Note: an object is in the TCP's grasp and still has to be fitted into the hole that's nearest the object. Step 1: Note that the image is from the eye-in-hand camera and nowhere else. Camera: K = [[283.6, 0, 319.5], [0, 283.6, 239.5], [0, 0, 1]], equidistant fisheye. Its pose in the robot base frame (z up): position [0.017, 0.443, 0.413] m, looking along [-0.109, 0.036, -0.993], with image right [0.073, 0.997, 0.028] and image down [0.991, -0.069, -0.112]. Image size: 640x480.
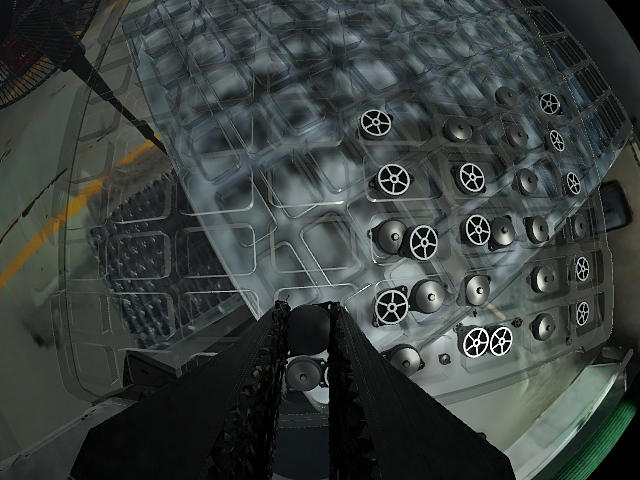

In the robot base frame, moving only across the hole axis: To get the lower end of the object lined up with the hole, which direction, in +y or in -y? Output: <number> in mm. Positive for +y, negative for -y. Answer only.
4.1
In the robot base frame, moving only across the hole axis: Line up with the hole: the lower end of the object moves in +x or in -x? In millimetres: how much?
1.4 mm -x
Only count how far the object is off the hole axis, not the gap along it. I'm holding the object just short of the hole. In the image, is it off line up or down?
down
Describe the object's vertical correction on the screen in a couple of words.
Move it up
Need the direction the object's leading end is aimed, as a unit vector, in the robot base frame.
[0.15, -0.02, -0.99]
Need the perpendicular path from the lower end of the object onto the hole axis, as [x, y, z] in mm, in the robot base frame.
[-1.4, 4.1, 0.0]
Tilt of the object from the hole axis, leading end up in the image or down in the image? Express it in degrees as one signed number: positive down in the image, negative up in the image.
8
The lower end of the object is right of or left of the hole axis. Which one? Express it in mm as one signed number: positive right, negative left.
-4.0
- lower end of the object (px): (309, 329)
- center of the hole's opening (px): (318, 313)
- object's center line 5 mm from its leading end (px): (309, 330)
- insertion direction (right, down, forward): [-0.03, 0.11, 0.99]
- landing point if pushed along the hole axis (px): (309, 316)
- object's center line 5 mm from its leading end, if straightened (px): (308, 332)
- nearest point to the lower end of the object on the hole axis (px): (319, 325)
